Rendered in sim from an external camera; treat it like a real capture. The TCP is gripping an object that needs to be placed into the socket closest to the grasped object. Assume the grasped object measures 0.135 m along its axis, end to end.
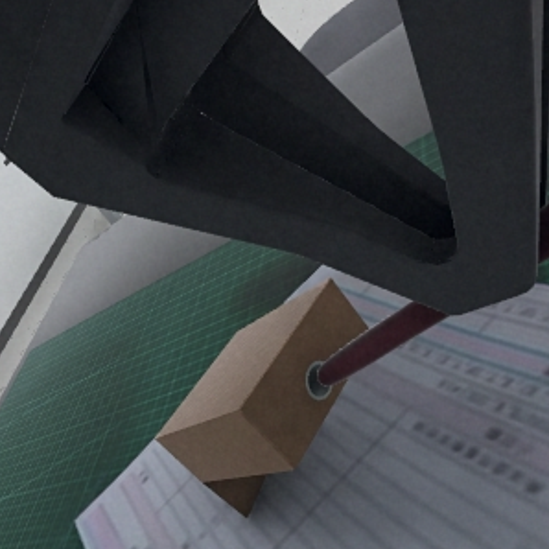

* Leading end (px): x=323, y=377
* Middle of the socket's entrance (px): x=319, y=380
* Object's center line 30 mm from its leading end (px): x=397, y=329
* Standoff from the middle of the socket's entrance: 4.3 mm
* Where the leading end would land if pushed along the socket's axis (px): x=312, y=381
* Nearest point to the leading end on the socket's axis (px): x=330, y=376
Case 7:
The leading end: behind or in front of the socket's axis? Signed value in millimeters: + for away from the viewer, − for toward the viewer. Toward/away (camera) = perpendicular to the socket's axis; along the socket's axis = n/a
-2.8
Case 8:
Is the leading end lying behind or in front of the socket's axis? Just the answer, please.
In front
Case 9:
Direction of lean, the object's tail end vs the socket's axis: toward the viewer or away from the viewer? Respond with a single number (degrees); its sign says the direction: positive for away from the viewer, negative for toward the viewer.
-8
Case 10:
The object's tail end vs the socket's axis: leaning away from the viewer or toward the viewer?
Toward
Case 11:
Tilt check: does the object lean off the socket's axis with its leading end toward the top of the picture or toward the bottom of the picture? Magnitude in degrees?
Down, 9°
